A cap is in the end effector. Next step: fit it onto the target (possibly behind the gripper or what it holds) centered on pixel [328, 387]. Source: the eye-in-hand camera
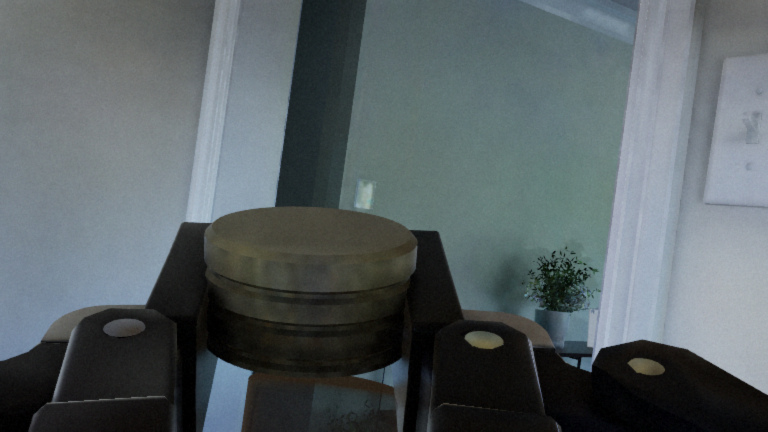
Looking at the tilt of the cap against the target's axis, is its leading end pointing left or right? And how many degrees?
4 degrees right
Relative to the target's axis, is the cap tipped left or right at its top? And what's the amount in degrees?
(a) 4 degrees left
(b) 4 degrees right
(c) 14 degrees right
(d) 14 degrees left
a
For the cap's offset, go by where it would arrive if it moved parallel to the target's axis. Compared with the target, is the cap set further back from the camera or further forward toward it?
Further forward
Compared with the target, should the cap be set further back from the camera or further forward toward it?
Further back
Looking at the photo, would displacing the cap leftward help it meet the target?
No
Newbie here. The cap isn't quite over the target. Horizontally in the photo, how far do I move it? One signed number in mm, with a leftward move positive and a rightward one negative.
-4.3 mm
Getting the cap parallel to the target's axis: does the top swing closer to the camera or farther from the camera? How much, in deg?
13 degrees farther
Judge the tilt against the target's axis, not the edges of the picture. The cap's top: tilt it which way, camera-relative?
Away from the camera.
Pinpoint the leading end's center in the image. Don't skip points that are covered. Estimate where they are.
(307, 337)
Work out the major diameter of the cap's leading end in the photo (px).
206
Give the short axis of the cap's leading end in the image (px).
76
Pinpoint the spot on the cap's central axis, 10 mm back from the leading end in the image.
(310, 273)
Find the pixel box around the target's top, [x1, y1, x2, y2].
[248, 369, 407, 407]
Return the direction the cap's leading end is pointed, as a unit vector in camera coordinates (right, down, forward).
[-0.07, 0.97, 0.22]
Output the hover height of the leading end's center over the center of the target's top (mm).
7.8
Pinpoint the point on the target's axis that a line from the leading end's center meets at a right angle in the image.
(335, 337)
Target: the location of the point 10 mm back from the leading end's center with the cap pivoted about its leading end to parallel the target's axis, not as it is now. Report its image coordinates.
(316, 271)
